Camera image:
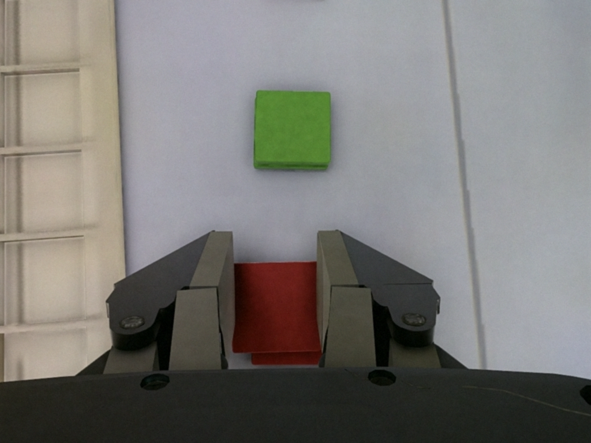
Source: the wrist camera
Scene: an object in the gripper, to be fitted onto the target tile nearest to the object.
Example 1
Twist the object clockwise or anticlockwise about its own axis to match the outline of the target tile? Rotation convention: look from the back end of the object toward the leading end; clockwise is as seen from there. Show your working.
Across its leading end, its midline runs from [232, 307] to [320, 304]
Matched to the target tile, that would run from [232, 305] to [320, 306]
So it's rolled about 2° anticlockwise
=> Clockwise
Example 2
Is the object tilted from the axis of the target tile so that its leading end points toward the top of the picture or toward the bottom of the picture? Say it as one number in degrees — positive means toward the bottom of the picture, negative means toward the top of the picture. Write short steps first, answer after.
Leading end at [276, 306]
10 mm back along its center line: [276, 309]
If it were straight, that would be at [276, 305]
The difference has a component of 4.4 px toward the bottom of the picture
At about 3.69 px/mm, that's 4.4 / 3.69 = 1.2 mm
Its back end leans asin(1.2 / 10) = 7° that way, so its leading end points toward the top of the picture
=> -7
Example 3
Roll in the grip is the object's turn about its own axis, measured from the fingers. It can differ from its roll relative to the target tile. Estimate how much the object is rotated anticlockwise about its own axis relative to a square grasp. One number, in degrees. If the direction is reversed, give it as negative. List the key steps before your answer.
Across its leading end, its midline runs from [232, 307] to [320, 304]
Square in the fingers, that would run from [232, 306] to [320, 305]
So it's rolled about 1° anticlockwise
=> 1
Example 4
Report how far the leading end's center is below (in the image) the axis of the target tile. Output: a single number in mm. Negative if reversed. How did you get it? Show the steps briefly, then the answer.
Leading end at [276, 306], target tile at [291, 324]
Gap along the axis ≈ 17.7 mm
Pushed straight on, it lands at [276, 306]
Its miss has a component of 17.5 px toward the top of the picture
Scale that way ≈ 3.11 px/mm
Offset = 17.5 / 3.11 = 5.6 mm
=> -5.6
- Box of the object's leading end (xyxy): [231, 261, 321, 351]
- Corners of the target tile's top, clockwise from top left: [252, 284], [330, 284], [331, 365], [250, 365]
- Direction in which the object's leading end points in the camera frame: [-0.03, 0.05, 1.00]
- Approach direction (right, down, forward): [-0.04, 0.17, 0.98]
